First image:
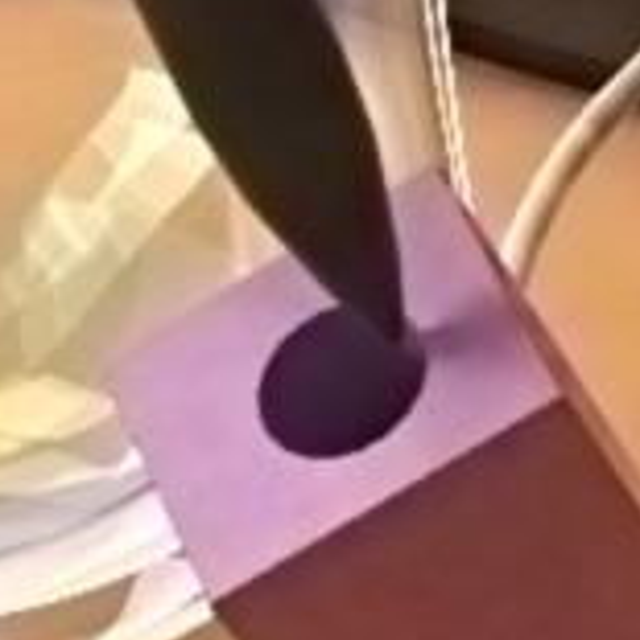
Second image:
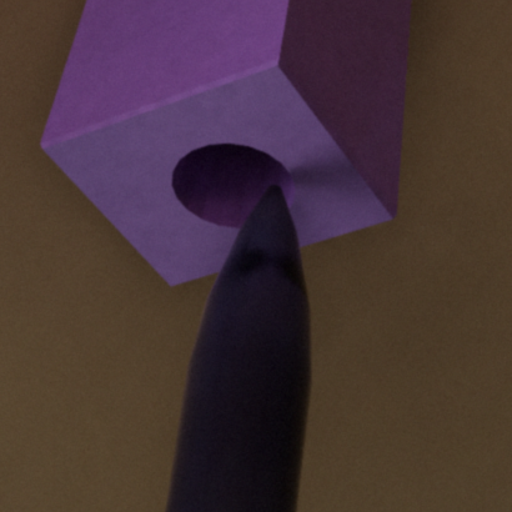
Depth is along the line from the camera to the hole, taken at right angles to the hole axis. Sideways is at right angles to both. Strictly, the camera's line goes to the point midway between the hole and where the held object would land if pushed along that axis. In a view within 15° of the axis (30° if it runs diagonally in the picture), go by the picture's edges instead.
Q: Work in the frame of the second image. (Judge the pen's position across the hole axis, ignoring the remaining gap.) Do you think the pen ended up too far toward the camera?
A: Yes

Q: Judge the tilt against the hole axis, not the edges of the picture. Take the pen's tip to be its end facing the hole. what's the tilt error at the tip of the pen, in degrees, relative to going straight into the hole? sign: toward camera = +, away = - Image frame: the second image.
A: -8°

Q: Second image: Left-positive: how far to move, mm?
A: 3.8 mm
